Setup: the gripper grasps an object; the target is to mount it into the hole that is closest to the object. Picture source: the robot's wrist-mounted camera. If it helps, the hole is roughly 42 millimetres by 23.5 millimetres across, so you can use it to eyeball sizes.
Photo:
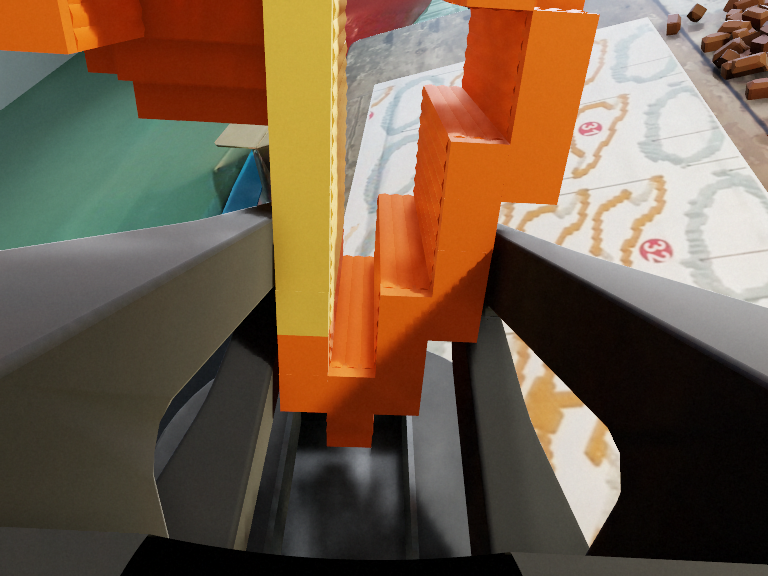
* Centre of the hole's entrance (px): (346, 465)
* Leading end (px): (353, 369)
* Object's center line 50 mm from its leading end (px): (364, 89)
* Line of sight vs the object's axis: 52°
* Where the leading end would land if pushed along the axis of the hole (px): (352, 425)
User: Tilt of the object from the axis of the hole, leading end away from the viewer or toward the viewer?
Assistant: Toward
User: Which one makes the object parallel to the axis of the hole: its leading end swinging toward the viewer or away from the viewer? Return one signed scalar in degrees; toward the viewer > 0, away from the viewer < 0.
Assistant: -7
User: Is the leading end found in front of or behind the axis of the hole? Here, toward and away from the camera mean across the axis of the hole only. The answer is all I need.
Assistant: Behind
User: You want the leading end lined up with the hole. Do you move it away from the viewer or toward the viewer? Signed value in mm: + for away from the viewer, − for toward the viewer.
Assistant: -10
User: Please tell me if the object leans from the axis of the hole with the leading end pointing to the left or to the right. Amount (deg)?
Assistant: Left, 1°
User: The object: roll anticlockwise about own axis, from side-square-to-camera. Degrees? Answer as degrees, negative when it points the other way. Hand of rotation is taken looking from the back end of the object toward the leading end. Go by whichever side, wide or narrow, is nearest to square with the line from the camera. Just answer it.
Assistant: -1
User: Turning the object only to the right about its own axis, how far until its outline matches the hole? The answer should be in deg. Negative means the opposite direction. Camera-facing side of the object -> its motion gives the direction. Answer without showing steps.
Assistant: 0
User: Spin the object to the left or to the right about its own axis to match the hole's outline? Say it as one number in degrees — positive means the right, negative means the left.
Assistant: 0
